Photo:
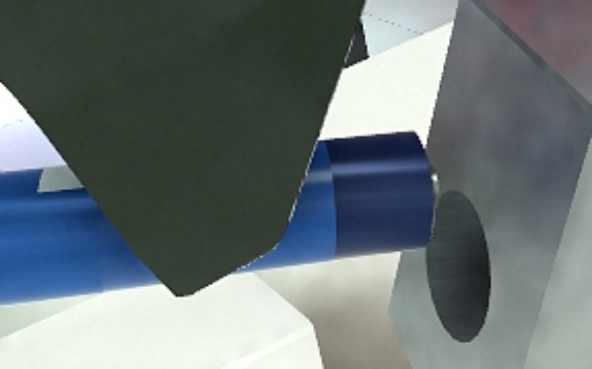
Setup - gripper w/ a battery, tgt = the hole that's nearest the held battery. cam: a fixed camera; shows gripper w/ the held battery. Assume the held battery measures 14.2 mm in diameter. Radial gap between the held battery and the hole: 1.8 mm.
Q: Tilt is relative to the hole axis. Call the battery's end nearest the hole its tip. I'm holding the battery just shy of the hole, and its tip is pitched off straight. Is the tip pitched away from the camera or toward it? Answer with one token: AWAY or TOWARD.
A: TOWARD
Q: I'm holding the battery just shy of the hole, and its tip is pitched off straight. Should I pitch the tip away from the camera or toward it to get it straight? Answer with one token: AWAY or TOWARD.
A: AWAY
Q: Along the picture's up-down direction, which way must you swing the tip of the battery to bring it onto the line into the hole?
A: Downward
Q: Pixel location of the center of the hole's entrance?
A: (455, 264)
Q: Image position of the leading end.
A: (433, 186)
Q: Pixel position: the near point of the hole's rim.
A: (490, 264)
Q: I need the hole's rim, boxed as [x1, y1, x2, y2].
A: [425, 189, 490, 342]
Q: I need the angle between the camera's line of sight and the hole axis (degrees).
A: 64°
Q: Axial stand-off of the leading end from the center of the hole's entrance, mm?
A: 2.7 mm
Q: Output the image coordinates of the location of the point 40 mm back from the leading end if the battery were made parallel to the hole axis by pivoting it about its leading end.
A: (87, 206)
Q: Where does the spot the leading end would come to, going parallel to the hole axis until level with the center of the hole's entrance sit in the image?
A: (452, 185)
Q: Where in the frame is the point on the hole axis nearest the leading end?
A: (436, 266)
